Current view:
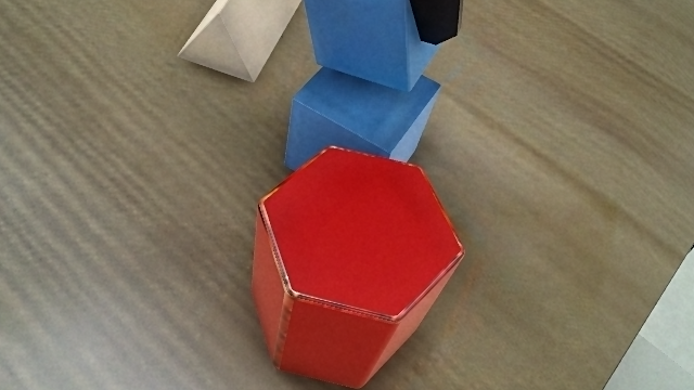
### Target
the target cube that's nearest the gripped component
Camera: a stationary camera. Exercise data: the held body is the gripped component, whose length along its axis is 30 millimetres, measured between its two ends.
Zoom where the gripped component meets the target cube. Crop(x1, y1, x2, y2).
crop(240, 0, 480, 240)
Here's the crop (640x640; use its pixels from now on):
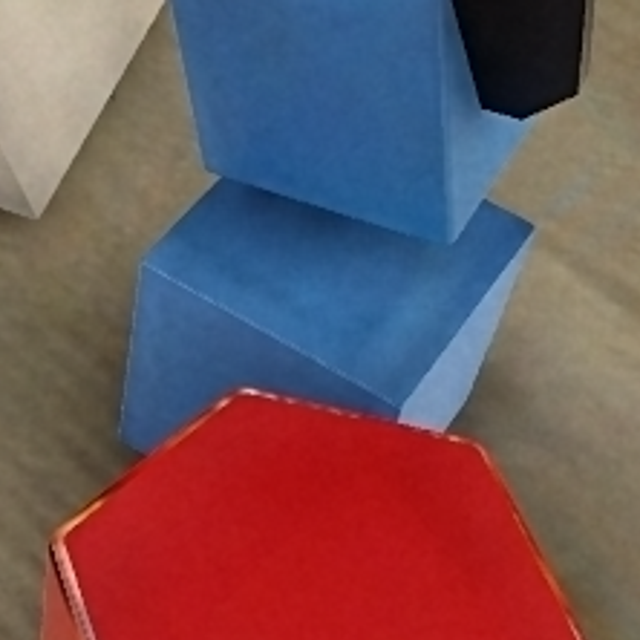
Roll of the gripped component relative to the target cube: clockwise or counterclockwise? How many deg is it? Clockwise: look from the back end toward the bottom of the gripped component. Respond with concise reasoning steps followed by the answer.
Across its bottom, its midline runs from (270, 81) to (516, 152)
Matched to the target cube, that would run from (272, 79) to (514, 154)
So it's rolled about 1° counterclockwise
=> counterclockwise, 1°
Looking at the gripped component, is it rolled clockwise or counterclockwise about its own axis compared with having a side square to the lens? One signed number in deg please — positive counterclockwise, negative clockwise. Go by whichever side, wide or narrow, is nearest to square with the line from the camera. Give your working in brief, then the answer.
Across its bottom, its midline runs from (270, 81) to (516, 152)
Square to the camera, that would run from (253, 129) to (528, 102)
So it's rolled about 30° clockwise
=> -30
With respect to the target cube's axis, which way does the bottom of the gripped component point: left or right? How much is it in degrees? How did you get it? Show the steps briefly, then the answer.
Bottom at (389, 116)
10 mm back along its center line: (383, 33)
If it were straight, that would be at (412, 34)
The difference has a component of 28.1 px left
At about 10.74 px/mm, that's 28.1 / 10.74 = 2.6 mm
Its back end leans asin(2.6 / 10) = 15° that way, so its bottom points right
=> right, 15°
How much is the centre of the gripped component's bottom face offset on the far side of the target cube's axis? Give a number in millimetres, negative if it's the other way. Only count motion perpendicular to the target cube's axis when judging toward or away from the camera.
10.5
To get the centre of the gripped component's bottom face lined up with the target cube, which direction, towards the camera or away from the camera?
towards
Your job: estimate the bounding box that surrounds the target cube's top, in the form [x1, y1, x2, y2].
[137, 95, 539, 409]
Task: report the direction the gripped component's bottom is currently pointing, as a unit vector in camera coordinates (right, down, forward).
[0.11, 0.57, 0.81]
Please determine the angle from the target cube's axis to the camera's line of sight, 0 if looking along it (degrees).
45°
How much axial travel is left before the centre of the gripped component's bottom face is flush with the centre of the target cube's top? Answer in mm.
7.7 mm
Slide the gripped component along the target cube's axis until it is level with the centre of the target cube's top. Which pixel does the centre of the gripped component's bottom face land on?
(373, 173)
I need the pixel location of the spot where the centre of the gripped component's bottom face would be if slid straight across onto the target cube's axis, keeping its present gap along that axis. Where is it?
(361, 184)
